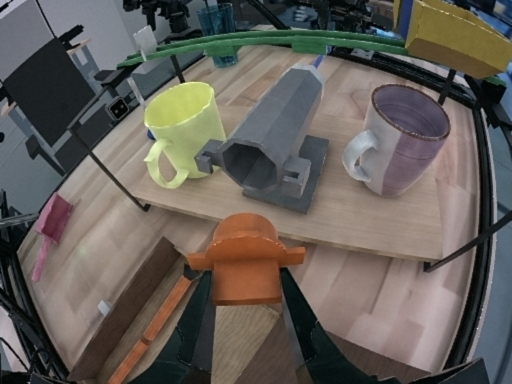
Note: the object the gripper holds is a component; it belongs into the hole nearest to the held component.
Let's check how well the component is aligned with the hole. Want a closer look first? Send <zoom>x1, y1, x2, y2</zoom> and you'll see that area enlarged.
<zoom>100, 50, 390, 340</zoom>
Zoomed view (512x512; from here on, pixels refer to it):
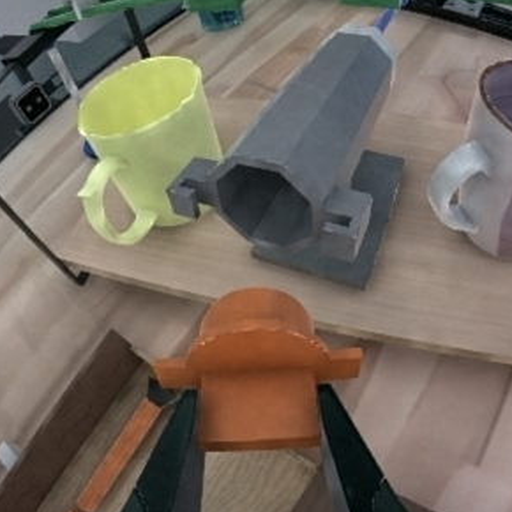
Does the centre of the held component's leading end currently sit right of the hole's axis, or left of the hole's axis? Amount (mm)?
Right, 19 mm
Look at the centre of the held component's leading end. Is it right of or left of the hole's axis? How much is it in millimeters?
Right, 19 mm
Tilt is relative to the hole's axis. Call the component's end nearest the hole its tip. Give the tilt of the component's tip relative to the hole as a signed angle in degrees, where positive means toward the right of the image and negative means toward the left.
-20°
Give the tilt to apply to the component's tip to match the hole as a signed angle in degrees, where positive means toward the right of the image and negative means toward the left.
+20°
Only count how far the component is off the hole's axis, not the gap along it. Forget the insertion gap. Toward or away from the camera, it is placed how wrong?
Too far away from the camera
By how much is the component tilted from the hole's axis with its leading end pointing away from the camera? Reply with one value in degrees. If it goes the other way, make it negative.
+21
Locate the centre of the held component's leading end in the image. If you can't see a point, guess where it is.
x=256, y=323
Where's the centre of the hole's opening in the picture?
x=263, y=208
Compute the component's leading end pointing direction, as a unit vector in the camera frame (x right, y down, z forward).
[-0.05, -0.63, 0.78]
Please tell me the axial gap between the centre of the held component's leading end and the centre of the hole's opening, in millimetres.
41 mm
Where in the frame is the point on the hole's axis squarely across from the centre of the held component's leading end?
x=213, y=289
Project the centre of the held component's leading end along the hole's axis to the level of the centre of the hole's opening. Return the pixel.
x=299, y=240
